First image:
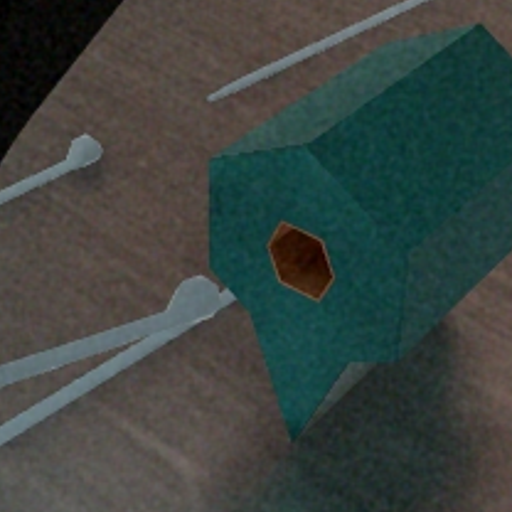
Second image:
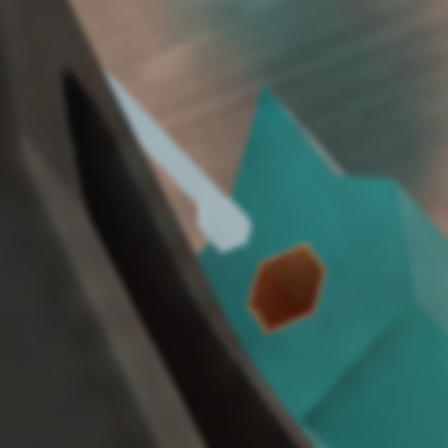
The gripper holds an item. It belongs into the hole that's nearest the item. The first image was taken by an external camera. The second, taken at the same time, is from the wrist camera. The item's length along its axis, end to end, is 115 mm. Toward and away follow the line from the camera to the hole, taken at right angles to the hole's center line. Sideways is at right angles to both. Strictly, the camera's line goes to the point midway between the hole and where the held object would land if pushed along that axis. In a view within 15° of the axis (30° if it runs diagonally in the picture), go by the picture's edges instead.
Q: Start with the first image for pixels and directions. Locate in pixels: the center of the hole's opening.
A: (300, 261)

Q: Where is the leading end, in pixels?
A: (214, 293)

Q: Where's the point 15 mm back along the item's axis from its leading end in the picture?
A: (104, 329)

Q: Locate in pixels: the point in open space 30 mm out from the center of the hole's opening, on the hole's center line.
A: (120, 406)

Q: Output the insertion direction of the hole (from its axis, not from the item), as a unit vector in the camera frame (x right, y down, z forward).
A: [0.54, -0.45, 0.71]

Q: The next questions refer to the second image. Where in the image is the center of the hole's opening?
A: (286, 287)

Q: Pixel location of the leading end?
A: (235, 234)

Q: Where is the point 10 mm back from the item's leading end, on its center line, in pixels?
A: (195, 194)

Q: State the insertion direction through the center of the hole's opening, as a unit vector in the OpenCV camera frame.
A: [0.56, 0.66, 0.50]

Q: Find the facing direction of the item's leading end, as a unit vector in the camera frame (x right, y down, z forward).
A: [0.41, 0.57, 0.71]

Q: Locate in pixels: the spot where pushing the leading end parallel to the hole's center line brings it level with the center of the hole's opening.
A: (303, 303)

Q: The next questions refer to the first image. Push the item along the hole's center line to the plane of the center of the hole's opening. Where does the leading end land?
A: (288, 236)

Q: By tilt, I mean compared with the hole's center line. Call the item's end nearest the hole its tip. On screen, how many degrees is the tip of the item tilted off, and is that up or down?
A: 15°, down

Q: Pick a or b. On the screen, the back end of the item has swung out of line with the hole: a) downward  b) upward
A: b

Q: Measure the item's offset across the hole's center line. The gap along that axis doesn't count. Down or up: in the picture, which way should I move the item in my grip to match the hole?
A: down

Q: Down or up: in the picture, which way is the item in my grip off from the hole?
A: up

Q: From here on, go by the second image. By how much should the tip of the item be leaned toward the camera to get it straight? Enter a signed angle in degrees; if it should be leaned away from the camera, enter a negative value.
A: 16°

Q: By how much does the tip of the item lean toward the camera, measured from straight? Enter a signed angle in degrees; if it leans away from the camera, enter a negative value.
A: -16°
